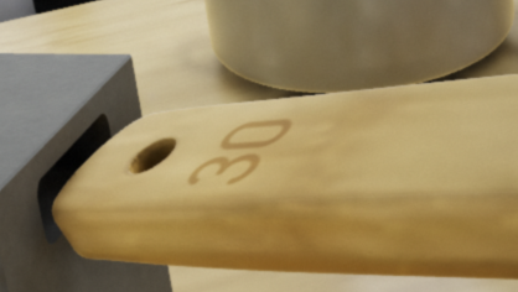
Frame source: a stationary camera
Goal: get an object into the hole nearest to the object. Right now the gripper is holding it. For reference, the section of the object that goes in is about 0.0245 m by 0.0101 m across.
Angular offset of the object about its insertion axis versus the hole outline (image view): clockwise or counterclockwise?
counterclockwise
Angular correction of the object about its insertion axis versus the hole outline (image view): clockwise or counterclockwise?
clockwise
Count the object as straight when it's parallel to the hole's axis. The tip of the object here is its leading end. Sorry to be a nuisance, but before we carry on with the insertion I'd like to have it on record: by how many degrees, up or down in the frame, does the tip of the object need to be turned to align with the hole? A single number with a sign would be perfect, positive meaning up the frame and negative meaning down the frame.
+3°
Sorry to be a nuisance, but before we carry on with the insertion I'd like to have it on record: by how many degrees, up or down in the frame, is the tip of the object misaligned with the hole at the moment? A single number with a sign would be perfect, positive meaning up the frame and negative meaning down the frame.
-3°
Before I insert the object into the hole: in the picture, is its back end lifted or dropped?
Lifted
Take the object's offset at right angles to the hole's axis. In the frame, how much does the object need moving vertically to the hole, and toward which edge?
1.1 mm, toward the top edge
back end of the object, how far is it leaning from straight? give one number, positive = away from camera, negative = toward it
-27°
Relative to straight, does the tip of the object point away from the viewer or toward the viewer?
away
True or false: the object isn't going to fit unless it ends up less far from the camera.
False
